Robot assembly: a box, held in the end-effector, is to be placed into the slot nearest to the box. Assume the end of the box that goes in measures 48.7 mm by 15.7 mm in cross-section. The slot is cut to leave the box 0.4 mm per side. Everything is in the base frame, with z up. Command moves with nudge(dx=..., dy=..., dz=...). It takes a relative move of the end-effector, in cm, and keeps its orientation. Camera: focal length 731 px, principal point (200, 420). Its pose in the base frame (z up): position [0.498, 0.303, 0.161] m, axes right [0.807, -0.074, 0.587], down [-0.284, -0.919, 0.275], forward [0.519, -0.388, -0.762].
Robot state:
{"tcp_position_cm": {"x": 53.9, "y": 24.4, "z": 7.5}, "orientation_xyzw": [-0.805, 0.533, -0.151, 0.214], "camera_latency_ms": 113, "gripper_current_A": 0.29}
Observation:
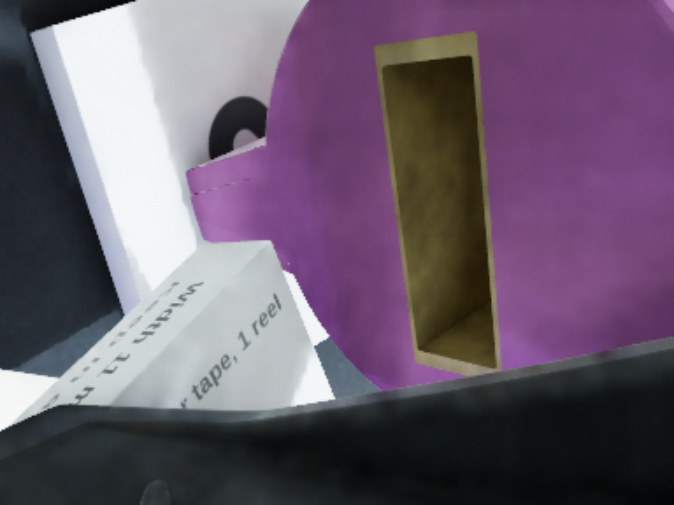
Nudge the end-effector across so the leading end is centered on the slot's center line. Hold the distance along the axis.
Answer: nudge(dx=-0.4, dy=1.8, dz=2.1)
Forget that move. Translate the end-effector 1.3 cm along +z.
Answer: nudge(dx=0.0, dy=0.0, dz=1.3)
